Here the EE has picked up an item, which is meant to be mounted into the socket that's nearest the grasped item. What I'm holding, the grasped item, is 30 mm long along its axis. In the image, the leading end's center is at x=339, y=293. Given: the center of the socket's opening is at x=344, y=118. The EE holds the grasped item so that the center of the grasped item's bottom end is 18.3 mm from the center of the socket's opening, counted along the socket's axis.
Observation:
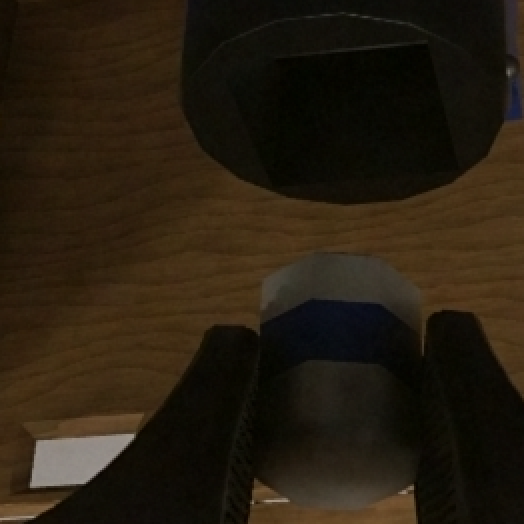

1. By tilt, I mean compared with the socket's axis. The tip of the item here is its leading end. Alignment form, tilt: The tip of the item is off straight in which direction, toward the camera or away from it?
The tip is off straight by 8.4° away from the camera.
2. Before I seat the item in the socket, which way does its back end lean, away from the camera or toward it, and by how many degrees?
Toward the camera, by 8.4 degrees.
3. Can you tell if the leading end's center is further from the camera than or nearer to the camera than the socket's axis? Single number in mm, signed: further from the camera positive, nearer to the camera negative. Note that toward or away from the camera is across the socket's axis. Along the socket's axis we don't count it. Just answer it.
17
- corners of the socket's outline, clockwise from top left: x=216, y=61, x=427, y=39, x=460, y=170, x=272, y=187
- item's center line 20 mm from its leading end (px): x=336, y=410
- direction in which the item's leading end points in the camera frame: [-0.02, -0.77, 0.64]
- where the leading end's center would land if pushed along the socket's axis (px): x=343, y=186
